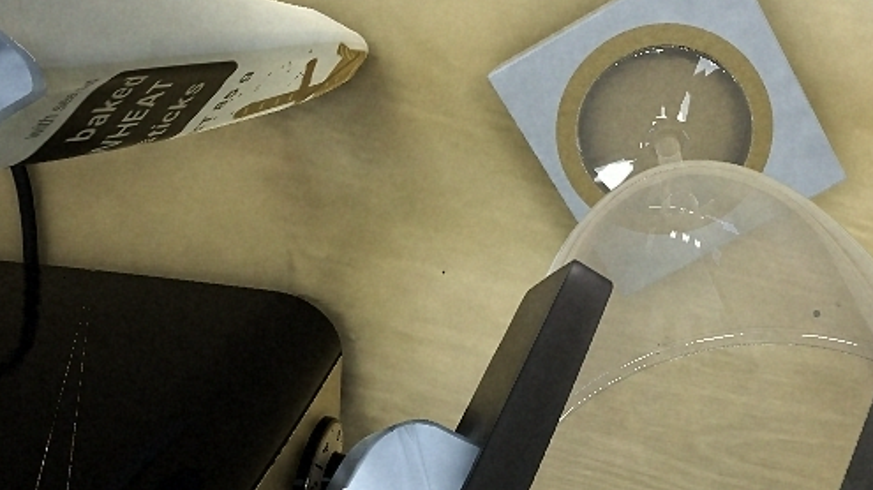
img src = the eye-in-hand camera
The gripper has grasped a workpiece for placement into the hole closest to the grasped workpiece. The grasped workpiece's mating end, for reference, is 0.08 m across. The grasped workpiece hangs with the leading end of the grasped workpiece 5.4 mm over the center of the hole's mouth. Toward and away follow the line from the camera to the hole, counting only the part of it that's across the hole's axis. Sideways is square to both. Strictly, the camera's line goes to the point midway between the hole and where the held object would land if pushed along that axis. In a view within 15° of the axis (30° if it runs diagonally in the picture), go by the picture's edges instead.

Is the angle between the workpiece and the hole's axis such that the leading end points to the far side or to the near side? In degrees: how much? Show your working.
Leading end at (664, 133)
50 mm back along its center line: (673, 173)
If it were straight, that would be at (678, 166)
The difference has a component of 4.7 px to the far side
At about 2.54 px/mm, that's 4.7 / 2.54 = 1.9 mm
Its tail end leans asin(1.9 / 50) = 2° that way, so its leading end points to the near side
Answer: 2° to the near side

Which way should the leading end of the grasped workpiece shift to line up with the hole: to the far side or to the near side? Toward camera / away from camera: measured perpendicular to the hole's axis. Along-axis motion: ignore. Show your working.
Leading end at (664, 133), hole at (665, 132)
Gap along the axis ≈ 5.4 mm
Pushed straight in, it lands at (663, 130)
Its miss has a component of 2.7 px to the near side
Scale that way ≈ 2.1 px/mm
Offset = 2.7 / 2.1 = 1.3 mm
Answer: Far side

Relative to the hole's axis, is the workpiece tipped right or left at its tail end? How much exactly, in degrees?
3° left
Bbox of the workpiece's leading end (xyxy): [576, 45, 753, 214]
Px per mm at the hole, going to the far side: 2.1
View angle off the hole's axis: 15°
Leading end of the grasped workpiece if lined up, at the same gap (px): (666, 135)
